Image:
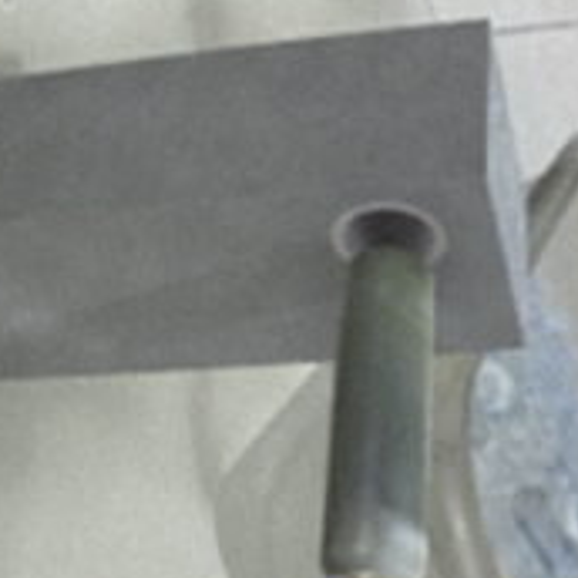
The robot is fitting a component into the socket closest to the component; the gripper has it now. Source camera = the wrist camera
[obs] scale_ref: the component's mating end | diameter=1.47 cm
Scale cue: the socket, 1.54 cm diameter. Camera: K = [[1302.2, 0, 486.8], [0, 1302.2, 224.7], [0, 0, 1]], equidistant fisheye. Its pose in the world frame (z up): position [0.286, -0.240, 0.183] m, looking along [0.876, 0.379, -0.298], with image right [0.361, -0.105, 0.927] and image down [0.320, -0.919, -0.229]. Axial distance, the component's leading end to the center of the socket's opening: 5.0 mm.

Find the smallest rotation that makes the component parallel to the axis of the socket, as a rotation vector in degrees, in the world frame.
[1, 0, 1]
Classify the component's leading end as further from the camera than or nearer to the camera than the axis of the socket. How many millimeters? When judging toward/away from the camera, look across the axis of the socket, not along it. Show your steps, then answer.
Leading end at (388, 272), socket at (389, 239)
Gap along the axis ≈ 5.0 mm
Pushed straight in, it lands at (390, 247)
Its miss has a component of 7.8 px further from the camera
Scale that way ≈ 3.86 px/mm
Offset = 7.8 / 3.86 = 2.0 mm
Final answer: Further, 2.0 mm
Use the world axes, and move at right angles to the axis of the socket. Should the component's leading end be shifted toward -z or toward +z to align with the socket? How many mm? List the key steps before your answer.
Move to the right ≈ -0.3 mm, along [0.45, -0.15, 0.88]
Move further from the camera ≈ -2.0 mm, along [0.84, -0.28, -0.47]
z: -0.3 × 0.88 + -2.0 × -0.47 = 0.7 mm
Final answer: +z, 0.7 mm
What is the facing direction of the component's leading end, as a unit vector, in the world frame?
[0.33, 0.94, -0.02]
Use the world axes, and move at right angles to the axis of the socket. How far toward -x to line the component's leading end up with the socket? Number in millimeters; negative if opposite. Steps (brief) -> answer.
Move to the right ≈ -0.3 mm, along [0.45, -0.15, 0.88]
Move further from the camera ≈ -2.0 mm, along [0.84, -0.28, -0.47]
x: -0.3 × 0.45 + -2.0 × 0.84 = -1.8 mm
Final answer: 1.8
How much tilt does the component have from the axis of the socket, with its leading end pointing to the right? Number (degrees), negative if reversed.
-1
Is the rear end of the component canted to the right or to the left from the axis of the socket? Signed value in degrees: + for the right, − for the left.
1
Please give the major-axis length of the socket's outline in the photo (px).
96 px
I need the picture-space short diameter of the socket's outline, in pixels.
59 px
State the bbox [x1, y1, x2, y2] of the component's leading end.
[343, 242, 433, 300]
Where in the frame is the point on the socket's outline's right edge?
(436, 243)
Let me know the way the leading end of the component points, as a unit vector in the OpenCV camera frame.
[0.00, -0.75, 0.66]
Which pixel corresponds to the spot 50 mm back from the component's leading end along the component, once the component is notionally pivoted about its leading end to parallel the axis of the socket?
(368, 560)
